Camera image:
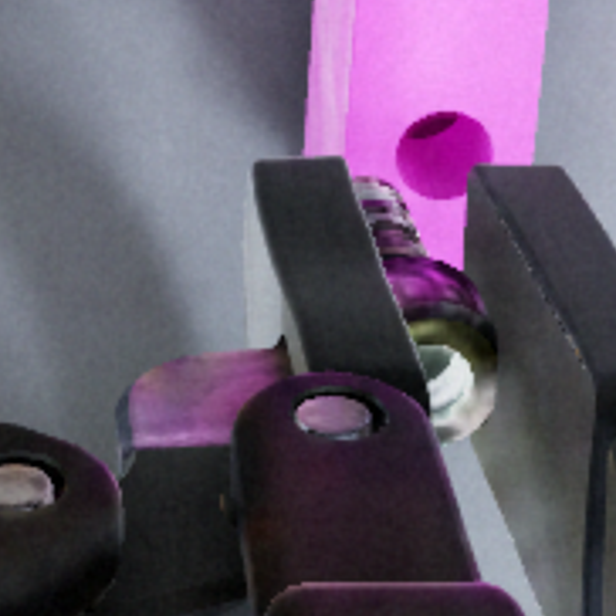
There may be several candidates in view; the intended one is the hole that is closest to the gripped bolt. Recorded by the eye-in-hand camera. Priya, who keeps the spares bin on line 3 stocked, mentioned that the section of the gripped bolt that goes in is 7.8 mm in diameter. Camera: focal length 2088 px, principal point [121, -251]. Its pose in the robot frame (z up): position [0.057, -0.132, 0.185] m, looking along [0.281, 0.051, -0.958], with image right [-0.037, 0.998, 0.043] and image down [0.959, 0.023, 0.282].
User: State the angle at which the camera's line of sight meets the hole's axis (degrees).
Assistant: 29°
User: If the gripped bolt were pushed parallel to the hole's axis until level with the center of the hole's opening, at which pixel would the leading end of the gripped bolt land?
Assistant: [351, 188]
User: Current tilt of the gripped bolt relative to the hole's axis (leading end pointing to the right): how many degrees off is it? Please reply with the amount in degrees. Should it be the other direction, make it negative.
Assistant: -2
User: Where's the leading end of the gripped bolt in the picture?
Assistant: [360, 217]
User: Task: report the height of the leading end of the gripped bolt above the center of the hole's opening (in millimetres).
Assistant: 5.1 mm
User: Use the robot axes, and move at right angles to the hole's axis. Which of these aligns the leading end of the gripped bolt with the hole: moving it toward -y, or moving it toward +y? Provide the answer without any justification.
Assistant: +y
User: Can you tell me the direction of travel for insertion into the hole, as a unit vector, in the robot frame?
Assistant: [0.00, 0.00, -1.00]
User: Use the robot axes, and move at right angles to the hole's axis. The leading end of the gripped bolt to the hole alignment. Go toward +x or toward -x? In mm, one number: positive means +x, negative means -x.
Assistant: -3.2
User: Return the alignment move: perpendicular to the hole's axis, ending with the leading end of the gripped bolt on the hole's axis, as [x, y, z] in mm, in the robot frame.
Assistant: [-3.2, 7.9, 0.0]
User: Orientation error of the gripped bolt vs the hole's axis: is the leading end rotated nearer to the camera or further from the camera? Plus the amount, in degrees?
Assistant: nearer, 2°
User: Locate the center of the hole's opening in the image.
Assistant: [444, 155]
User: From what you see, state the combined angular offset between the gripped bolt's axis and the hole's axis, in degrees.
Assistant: 3°
